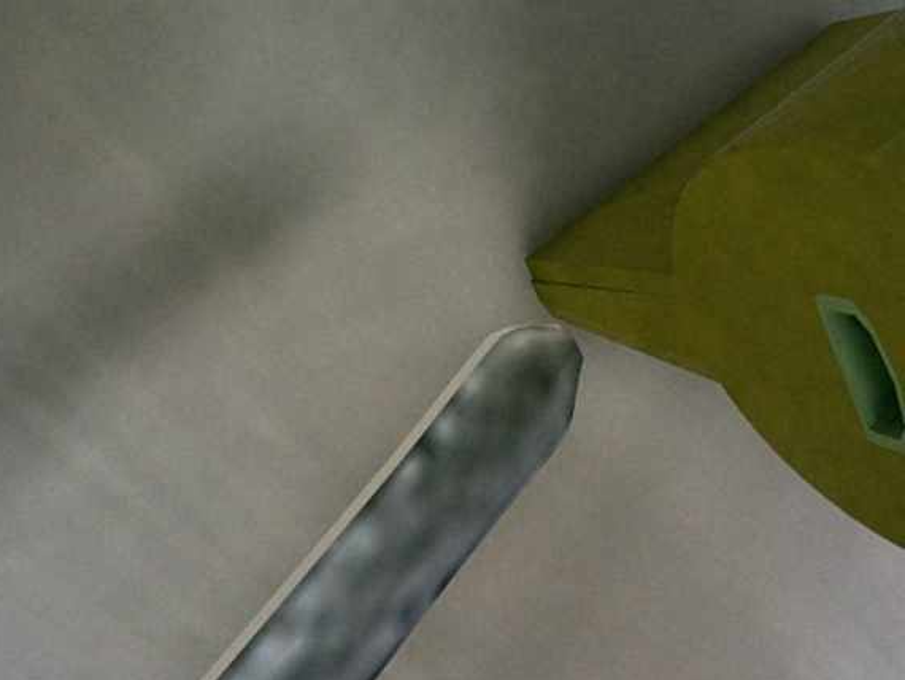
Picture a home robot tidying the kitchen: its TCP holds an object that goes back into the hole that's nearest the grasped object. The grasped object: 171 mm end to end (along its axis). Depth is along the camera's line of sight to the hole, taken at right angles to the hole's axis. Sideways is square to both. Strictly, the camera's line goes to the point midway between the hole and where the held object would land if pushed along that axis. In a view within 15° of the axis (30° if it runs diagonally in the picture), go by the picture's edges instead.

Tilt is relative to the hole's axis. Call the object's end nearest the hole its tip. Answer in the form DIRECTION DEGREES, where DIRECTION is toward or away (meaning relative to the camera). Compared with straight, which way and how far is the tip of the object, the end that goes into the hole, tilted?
away 11

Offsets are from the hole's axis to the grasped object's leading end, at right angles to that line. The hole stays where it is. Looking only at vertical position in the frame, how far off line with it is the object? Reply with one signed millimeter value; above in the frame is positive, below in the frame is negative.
+15.6 mm

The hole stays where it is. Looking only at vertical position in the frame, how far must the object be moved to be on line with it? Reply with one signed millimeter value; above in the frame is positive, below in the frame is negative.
-15.6 mm

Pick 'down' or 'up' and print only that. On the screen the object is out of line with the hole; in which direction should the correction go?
down

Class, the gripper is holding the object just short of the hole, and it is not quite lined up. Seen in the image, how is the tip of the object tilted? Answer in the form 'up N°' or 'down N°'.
up 12°
